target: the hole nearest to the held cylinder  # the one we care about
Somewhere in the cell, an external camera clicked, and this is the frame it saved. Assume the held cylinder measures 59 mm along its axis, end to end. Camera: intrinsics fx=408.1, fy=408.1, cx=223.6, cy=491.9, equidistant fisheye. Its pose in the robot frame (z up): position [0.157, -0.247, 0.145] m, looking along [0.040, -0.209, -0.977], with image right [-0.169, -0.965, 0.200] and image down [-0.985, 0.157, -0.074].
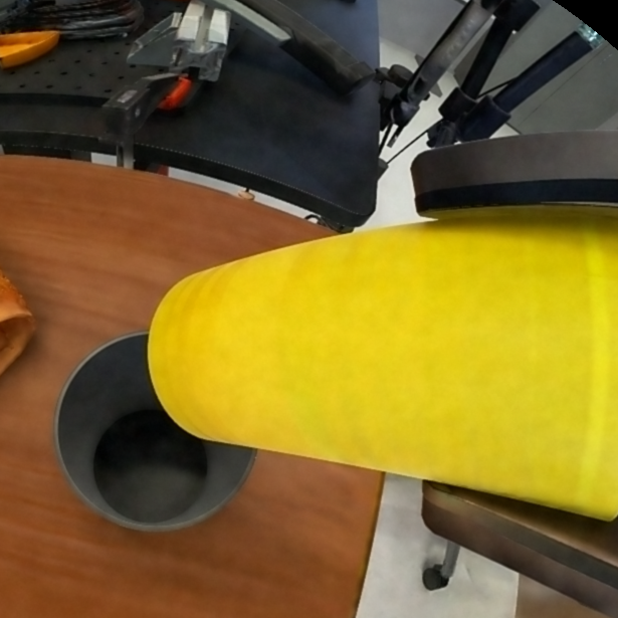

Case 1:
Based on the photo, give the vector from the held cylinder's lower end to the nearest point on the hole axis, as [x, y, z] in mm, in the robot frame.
[-6.3, 11.1, 0.0]
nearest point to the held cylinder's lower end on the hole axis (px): (161, 397)
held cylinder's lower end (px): (221, 355)
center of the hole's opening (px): (157, 424)

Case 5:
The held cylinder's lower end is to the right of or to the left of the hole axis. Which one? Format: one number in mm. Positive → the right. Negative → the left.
6.9

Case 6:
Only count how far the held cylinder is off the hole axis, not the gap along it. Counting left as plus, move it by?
6.9 mm

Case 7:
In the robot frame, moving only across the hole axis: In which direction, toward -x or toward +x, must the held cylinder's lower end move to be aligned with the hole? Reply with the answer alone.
-x
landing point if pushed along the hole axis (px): (204, 389)

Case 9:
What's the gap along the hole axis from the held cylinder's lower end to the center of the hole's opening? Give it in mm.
Can't tell exactly when looking along the axis: about 15 to 26 mm. A look from the side would help.

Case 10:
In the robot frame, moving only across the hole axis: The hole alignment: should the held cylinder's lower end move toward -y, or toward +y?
+y

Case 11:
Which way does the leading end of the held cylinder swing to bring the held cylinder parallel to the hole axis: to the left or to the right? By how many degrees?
right, 34°
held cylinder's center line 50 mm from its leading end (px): (545, 359)

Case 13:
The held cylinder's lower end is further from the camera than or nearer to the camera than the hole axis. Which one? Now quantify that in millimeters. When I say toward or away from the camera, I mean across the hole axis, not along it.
further, 10.7 mm
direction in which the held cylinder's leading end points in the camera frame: [-0.66, -0.20, 0.72]

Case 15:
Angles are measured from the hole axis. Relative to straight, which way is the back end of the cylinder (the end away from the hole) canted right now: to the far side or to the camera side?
Camera side

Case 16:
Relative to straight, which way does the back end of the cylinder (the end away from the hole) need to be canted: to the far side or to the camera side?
Far side
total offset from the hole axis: 12.8 mm
